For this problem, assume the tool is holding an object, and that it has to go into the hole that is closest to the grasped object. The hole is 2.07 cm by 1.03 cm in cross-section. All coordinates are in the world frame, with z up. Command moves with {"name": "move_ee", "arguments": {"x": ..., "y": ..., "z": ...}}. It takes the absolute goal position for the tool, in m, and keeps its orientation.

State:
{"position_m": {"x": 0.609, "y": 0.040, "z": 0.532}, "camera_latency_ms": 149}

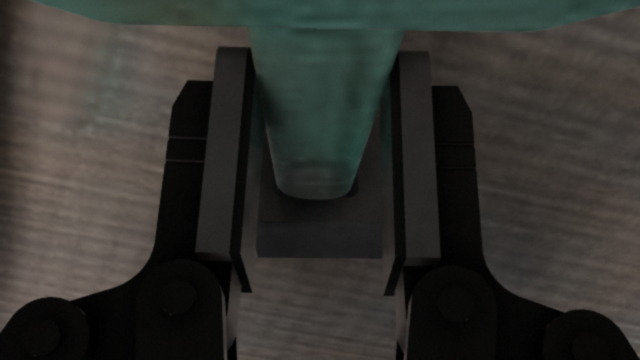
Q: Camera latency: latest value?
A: 149 ms

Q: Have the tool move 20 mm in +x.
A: {"name": "move_ee", "arguments": {"x": 0.629, "y": 0.040, "z": 0.532}}
